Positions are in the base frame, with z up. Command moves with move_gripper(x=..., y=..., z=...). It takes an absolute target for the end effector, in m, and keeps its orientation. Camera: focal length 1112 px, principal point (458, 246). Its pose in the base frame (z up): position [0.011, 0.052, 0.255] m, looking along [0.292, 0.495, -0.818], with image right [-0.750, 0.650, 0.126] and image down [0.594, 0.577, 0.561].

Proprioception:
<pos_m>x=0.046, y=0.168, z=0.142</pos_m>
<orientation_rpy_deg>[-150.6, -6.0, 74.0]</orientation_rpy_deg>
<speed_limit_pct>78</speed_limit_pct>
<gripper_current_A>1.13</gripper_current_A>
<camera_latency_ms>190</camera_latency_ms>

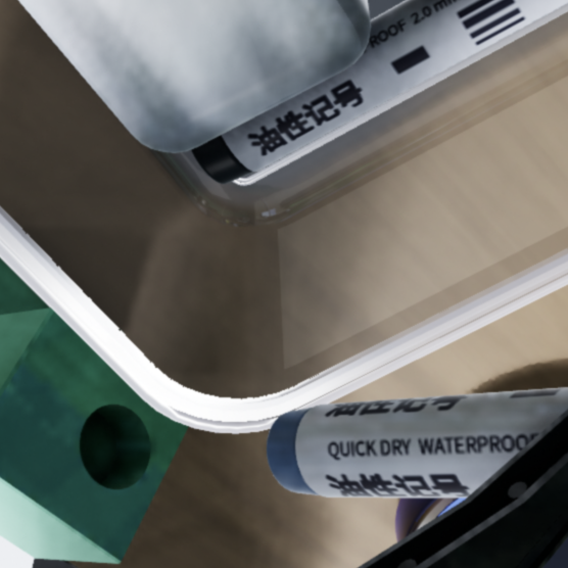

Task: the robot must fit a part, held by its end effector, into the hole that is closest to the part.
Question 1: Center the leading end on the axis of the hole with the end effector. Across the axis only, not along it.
move_gripper(x=0.046, y=0.164, z=0.143)
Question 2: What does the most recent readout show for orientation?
[-150.6, -6.0, 74.0]
